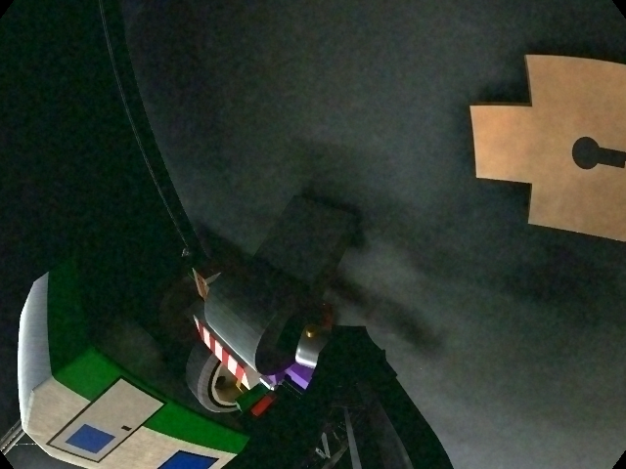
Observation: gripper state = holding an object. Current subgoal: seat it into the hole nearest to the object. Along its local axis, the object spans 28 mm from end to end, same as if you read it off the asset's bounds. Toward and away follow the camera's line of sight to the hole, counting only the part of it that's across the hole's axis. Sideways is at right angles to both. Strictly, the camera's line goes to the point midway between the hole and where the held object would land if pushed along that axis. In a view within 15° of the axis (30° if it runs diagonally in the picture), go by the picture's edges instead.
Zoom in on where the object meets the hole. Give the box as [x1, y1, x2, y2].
[260, 300, 360, 400]
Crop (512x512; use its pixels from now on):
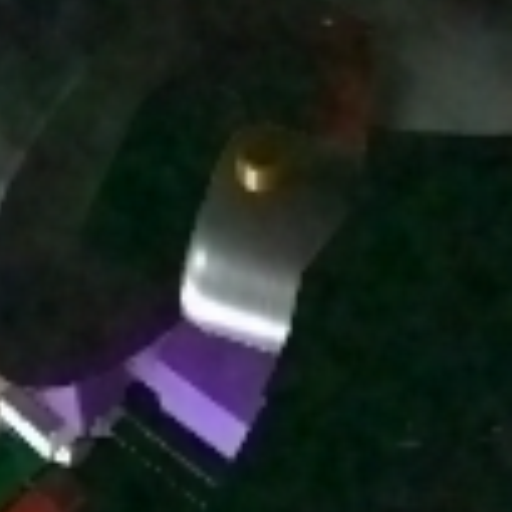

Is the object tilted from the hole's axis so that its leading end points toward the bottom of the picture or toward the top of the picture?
Down

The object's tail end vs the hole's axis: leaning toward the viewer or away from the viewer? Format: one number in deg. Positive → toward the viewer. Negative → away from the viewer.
-13
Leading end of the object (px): (216, 220)
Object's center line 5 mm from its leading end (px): (270, 236)
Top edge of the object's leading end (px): (249, 120)
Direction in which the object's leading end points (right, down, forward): [-0.95, -0.20, 0.25]
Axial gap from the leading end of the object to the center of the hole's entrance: 5.7 mm
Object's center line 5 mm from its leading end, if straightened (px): (259, 250)
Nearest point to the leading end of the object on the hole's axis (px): (214, 223)
